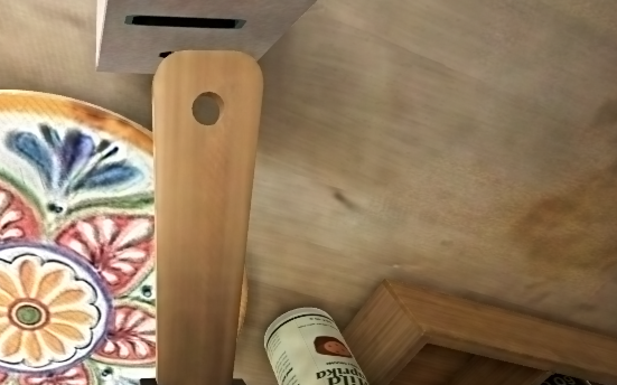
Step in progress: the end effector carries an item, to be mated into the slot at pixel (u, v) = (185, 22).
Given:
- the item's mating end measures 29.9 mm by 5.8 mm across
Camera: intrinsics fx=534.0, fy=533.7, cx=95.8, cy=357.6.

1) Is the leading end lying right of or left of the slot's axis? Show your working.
Leading end at (208, 53), slot at (185, 22)
Gap along the axis ≈ 12.5 mm
Pushed straight in, it lands at (211, 1)
Its miss has a component of 25.9 px right
Scale that way ≈ 3.66 px/mm
Offset = 25.9 / 3.66 = 7.1 mm
Answer: Right
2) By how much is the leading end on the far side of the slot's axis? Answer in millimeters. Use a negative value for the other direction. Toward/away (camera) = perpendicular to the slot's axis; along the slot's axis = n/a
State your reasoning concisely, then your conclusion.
Leading end at (208, 53), slot at (185, 22)
Gap along the axis ≈ 12.5 mm
Pushed straight in, it lands at (211, 1)
Its miss has a component of 19.4 px closer to the camera
Scale that way ≈ 1.53 px/mm
Offset = 19.4 / 1.53 = 12.7 mm
Answer: -12.7
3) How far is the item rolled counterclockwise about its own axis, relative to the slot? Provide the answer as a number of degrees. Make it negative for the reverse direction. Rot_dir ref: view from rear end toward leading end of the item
1
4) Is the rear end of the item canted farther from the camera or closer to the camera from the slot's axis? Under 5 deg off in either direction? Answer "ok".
ok
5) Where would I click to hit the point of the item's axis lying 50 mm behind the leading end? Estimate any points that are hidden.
(197, 242)
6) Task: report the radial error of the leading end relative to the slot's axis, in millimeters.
14.5 mm
